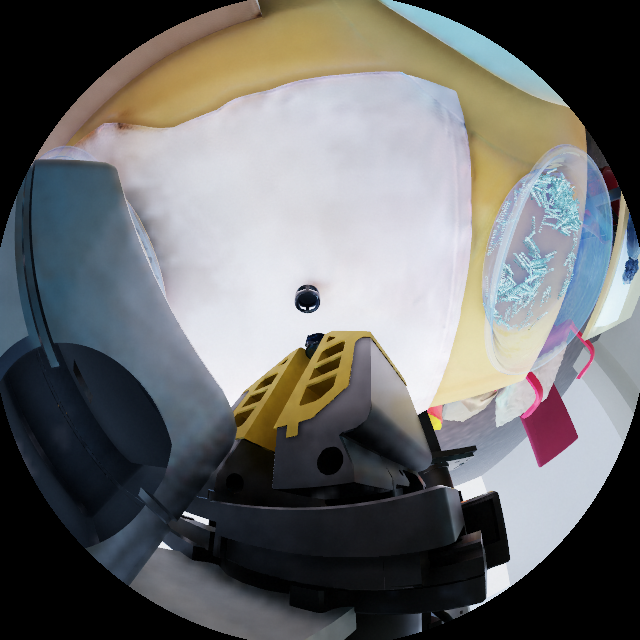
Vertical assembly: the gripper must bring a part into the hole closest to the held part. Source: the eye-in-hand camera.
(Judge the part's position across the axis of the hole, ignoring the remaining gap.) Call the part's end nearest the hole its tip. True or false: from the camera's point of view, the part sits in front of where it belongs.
False

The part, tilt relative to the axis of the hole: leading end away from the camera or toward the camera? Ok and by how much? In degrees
toward, 5 degrees

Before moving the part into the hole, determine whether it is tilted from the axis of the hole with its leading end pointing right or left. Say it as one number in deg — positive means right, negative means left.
+1

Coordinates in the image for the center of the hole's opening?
[307, 302]

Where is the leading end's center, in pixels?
[318, 342]

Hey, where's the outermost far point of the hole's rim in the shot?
[307, 312]

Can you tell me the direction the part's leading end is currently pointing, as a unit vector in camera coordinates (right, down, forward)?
[0.00, -0.63, 0.78]

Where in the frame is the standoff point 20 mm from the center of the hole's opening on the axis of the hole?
[306, 320]

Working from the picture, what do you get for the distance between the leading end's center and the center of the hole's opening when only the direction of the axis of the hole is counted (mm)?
34.0 mm

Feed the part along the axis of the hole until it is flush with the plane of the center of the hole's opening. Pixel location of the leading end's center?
[317, 307]

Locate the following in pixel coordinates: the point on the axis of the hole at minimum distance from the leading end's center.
[305, 336]
